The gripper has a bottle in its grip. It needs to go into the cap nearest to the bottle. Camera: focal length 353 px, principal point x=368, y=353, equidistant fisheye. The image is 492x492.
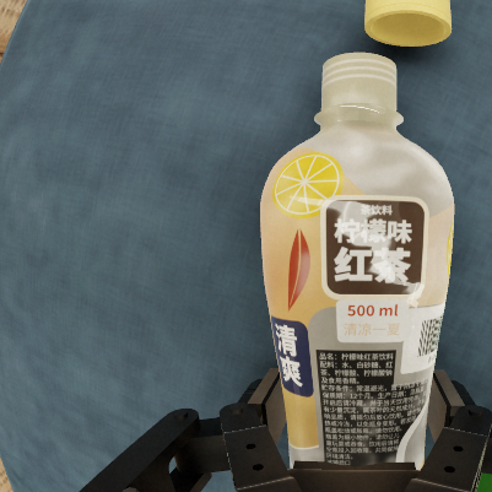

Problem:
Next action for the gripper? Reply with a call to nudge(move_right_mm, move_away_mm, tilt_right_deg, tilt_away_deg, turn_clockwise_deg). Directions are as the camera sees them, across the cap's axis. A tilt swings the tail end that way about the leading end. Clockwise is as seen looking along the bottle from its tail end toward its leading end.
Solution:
nudge(17.0, -1.1, 0, 4, 0)
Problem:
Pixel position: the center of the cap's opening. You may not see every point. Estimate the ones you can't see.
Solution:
x=408, y=30
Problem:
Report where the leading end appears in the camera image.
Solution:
x=359, y=68
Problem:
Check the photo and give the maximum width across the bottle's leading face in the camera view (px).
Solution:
74 px
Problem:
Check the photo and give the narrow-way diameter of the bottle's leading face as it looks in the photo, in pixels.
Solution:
30 px
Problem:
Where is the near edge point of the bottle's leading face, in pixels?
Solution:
x=357, y=52
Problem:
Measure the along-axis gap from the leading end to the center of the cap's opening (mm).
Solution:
16.8 mm
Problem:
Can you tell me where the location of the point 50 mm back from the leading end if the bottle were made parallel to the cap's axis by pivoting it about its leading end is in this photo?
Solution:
x=357, y=199
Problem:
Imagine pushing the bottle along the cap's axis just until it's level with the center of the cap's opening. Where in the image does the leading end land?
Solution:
x=360, y=30
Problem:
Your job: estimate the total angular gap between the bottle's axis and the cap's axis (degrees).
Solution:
4°
